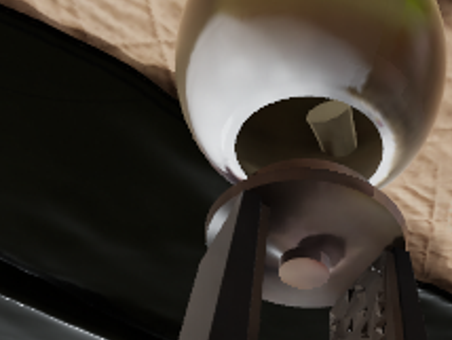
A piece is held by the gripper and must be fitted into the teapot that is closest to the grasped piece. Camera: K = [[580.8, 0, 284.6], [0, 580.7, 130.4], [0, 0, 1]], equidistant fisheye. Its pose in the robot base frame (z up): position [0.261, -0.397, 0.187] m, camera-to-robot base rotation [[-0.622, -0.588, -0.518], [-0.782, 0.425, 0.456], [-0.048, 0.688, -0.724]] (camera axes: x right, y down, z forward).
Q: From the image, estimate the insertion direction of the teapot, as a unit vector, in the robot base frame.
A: [0.00, 0.00, -1.00]
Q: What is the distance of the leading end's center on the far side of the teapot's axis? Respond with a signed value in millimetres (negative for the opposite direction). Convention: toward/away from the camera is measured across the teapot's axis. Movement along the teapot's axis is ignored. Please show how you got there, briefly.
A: Leading end at (307, 214), teapot at (308, 153)
Gap along the axis ≈ 22.8 mm
Pushed straight in, it lands at (309, 146)
Its miss has a component of 7.1 px to the near side
Scale that way ≈ 2.67 px/mm
Offset = 7.1 / 2.67 = 2.7 mm
Answer: -2.7
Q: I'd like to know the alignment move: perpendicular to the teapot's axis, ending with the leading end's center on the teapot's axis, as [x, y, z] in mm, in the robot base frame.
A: [-2.0, 1.8, 0.0]
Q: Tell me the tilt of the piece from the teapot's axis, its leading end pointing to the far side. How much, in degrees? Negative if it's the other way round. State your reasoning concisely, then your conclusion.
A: Leading end at (307, 214)
10 mm back along its center line: (305, 247)
If it were straight, that would be at (306, 249)
The difference has a component of 2.2 px to the near side
At about 2.55 px/mm, that's 2.2 / 2.55 = 0.9 mm
Its back end leans asin(0.9 / 10) = 5° that way, so its leading end points to the far side
Answer: 5
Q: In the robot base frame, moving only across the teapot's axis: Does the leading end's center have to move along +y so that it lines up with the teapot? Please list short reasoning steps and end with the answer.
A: Move right ≈ -0.2 mm, along [-0.61, -0.79, 0.00]
Move to the far side ≈ 2.7 mm, along [-0.79, 0.61, 0.00]
y: -0.2 × -0.79 + 2.7 × 0.61 = 1.8 mm
Answer: Yes
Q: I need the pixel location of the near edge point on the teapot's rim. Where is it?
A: (310, 95)
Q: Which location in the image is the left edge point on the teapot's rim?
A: (234, 151)
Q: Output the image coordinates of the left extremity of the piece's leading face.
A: (233, 211)
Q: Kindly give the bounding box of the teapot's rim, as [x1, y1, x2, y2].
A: [235, 95, 383, 200]
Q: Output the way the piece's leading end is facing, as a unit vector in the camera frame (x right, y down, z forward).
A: [0.07, -0.62, 0.78]
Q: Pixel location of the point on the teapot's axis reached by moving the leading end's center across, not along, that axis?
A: (306, 221)
